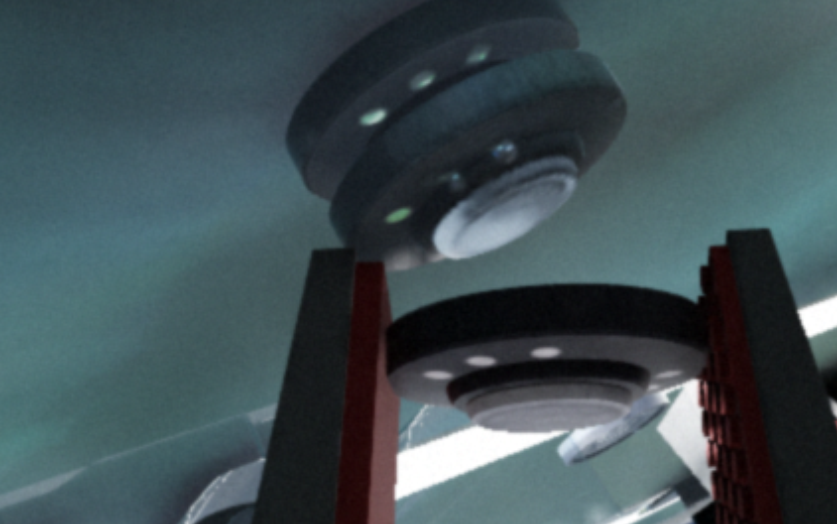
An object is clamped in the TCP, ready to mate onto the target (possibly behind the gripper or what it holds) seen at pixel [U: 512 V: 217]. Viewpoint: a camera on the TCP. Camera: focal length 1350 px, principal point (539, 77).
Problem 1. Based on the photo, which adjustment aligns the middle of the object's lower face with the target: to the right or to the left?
right
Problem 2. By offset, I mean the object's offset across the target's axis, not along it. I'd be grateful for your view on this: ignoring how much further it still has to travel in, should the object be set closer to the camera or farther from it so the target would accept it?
closer
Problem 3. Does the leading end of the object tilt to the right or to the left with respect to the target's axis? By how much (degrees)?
right, 26°
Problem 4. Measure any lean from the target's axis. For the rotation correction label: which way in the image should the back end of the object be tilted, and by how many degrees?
Right, 26°
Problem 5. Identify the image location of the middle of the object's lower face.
(544, 329)
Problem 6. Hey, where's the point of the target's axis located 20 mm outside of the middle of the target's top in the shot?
(603, 371)
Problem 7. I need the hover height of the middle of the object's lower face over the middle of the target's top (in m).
0.012 m
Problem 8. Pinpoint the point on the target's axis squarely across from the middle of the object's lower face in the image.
(565, 307)
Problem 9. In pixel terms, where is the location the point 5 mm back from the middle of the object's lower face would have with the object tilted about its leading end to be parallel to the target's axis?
(567, 368)
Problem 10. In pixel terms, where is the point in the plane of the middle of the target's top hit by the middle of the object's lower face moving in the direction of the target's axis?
(493, 240)
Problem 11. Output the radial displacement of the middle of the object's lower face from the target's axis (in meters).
0.005 m
